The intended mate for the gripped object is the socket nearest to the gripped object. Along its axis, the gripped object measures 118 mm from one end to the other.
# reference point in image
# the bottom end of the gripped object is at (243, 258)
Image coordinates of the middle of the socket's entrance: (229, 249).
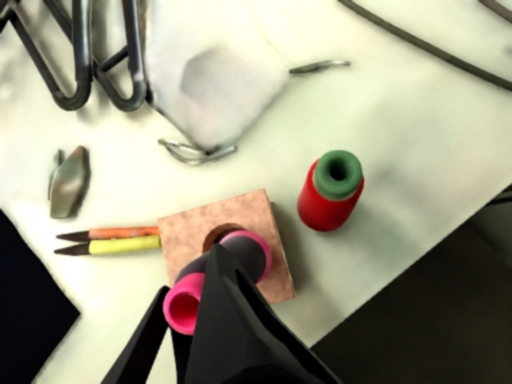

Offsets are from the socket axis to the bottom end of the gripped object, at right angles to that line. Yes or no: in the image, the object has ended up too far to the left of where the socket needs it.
No
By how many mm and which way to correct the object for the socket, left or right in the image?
13.4 mm left
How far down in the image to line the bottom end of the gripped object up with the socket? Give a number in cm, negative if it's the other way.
-0.70
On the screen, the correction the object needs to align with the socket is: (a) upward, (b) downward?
(a) upward
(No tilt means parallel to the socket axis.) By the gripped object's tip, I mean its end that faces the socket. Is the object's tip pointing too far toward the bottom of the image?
No
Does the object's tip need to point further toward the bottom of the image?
Yes
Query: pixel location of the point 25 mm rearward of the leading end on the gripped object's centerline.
(235, 264)
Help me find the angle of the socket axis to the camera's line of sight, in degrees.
12
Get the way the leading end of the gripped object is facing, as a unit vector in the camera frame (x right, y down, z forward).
[0.17, 0.02, 0.99]
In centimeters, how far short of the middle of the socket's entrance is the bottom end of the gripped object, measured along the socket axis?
Can't tell exactly when looking along the axis: probably 0.00 to 1.70 cm. A look from the side would settle it.
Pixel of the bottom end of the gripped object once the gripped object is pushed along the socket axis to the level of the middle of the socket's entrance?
(246, 258)
